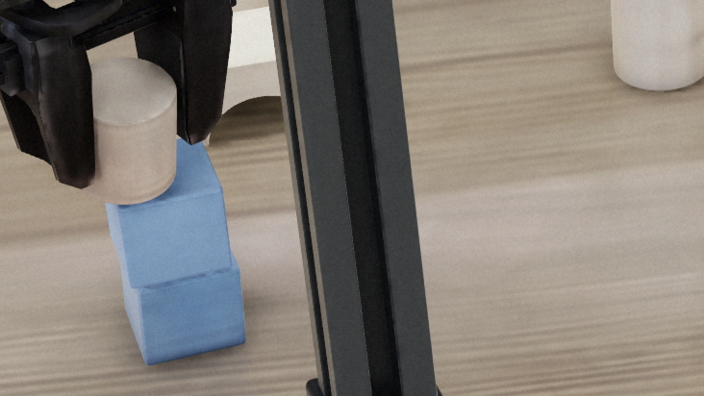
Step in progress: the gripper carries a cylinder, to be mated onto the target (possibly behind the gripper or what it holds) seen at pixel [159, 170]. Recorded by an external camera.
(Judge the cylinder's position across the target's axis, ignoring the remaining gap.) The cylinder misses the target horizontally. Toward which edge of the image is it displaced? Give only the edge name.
left
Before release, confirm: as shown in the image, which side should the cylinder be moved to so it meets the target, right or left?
Right
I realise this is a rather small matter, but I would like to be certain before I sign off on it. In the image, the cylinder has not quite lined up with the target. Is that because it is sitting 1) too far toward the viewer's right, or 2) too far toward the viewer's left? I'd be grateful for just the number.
2
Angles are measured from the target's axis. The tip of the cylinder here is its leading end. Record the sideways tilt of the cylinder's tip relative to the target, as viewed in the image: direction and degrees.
Left, 5°
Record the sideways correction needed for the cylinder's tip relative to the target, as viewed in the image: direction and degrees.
Right, 5°
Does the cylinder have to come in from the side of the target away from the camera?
No
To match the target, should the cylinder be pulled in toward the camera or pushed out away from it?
Pushed out
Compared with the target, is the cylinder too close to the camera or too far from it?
Too close
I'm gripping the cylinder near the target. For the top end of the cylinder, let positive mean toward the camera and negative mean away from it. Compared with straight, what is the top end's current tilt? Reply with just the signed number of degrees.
6
